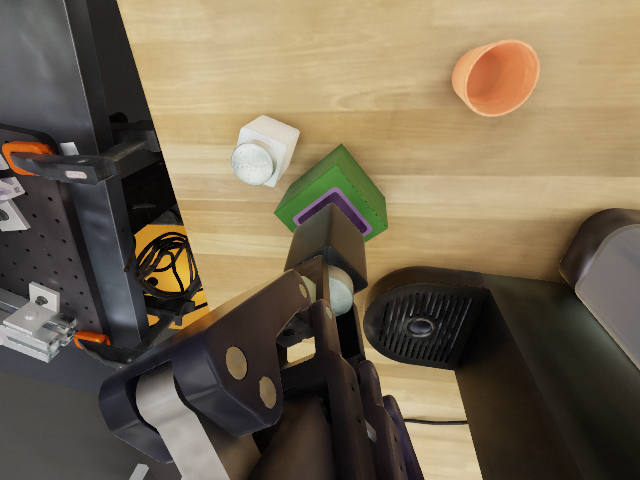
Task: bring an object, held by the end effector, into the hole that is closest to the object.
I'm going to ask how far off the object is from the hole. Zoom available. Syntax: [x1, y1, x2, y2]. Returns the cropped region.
[250, 90, 400, 240]
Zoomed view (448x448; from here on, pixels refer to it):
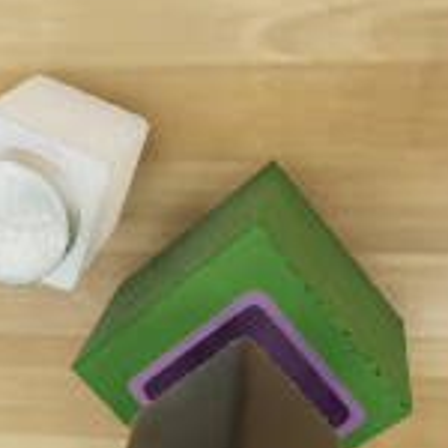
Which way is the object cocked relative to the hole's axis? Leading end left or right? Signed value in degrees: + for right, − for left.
-4
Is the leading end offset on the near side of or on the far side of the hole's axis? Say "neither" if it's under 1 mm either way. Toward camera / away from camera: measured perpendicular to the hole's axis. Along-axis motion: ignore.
Near side
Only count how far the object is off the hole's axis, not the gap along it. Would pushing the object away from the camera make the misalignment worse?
No
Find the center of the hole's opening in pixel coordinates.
[245, 402]
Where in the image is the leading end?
[237, 427]
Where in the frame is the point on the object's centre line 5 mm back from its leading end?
[235, 439]
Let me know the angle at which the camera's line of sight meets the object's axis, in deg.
32
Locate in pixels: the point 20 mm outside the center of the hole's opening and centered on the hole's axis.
[237, 441]
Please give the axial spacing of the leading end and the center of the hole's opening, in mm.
27.7
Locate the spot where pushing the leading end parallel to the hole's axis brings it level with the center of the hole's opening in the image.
[248, 373]
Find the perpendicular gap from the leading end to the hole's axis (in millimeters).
8.5
